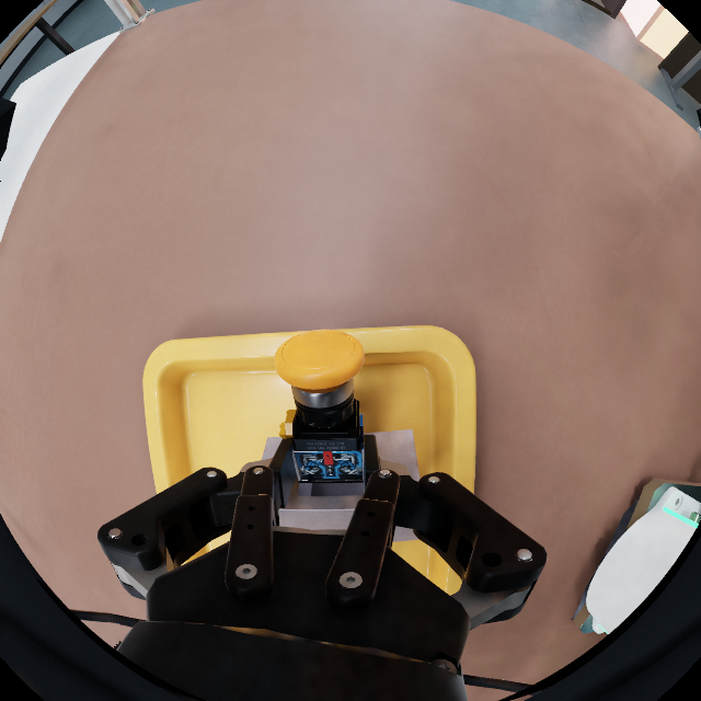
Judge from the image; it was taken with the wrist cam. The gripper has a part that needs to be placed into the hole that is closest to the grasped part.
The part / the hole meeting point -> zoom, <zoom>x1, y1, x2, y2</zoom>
<zoom>200, 290, 450, 540</zoom>
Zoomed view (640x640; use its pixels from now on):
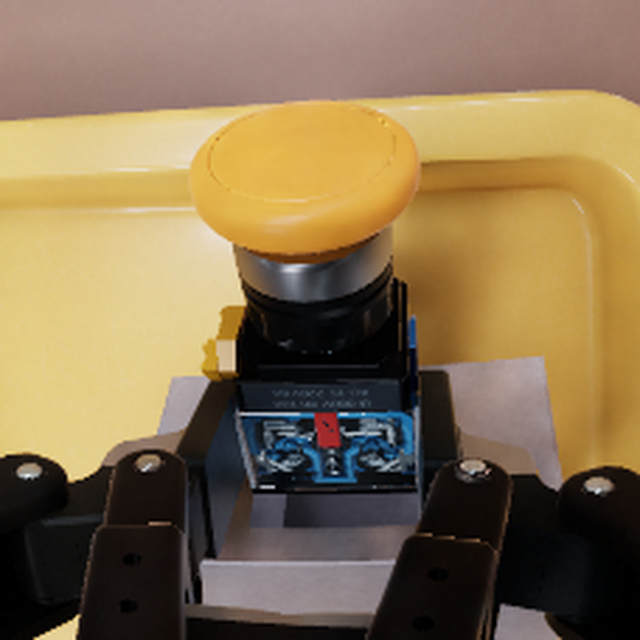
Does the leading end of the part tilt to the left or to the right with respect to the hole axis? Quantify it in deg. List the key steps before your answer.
Leading end at (339, 444)
50 mm back along its center line: (316, 274)
If it were straight, that would be at (298, 278)
The difference has a component of 19.0 px to the right
At about 5.45 px/mm, that's 19.0 / 5.45 = 3.5 mm
Its rear end leans asin(3.5 / 50) = 4° that way, so its leading end points to the left
Answer: left, 4 degrees
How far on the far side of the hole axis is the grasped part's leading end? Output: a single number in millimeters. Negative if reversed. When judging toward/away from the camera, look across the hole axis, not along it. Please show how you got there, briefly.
Leading end at (339, 444), hole at (341, 470)
Gap along the axis ≈ 3.9 mm
Pushed straight in, it lands at (342, 454)
Its miss has a component of 15.1 px further from the camera
Scale that way ≈ 3.48 px/mm
Offset = 15.1 / 3.48 = 4.3 mm
Answer: 4.3
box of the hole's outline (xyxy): [248, 413, 430, 528]
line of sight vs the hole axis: 37 degrees
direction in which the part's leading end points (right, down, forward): [0.05, 0.85, 0.52]
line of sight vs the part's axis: 39 degrees
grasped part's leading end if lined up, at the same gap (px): (339, 460)
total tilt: 4 degrees
